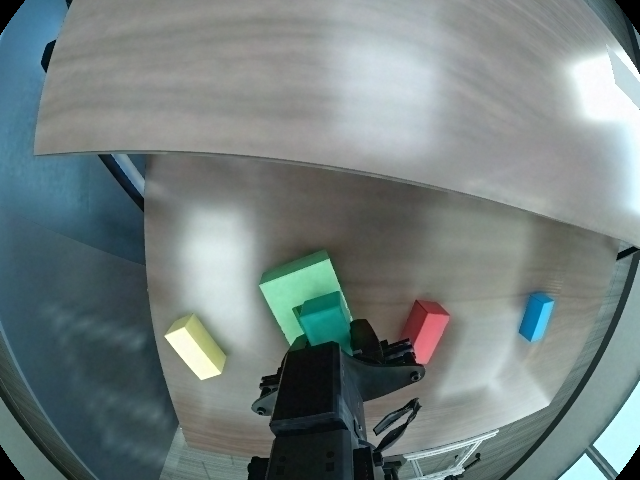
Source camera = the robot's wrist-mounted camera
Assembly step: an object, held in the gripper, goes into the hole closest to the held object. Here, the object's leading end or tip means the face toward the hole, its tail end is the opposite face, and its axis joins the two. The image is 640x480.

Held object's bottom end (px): [334, 328]
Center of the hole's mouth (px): [321, 330]
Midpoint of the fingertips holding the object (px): [334, 334]
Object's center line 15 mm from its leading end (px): [334, 338]
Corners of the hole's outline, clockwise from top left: [291, 308], [325, 295], [348, 350], [317, 360]
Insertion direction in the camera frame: [-0.09, -0.24, 0.97]
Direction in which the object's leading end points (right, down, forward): [0.06, -0.17, 0.98]
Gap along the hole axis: 1.7 cm
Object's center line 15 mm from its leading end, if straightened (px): [337, 339]
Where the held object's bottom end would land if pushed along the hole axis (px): [331, 318]
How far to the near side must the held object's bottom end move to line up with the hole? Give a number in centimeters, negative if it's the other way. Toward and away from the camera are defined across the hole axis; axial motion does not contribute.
-1.1
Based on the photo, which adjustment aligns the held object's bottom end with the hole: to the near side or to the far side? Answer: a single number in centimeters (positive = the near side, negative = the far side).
-1.1
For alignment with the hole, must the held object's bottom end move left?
Yes
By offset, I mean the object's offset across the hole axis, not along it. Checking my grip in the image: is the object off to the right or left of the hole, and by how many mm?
Right, 11 mm
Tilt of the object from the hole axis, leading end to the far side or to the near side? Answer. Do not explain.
Far side
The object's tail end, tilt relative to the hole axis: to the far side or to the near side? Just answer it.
Near side
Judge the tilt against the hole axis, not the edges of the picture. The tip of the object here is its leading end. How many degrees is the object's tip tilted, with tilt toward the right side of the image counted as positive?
7°
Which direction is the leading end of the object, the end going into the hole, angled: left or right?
right
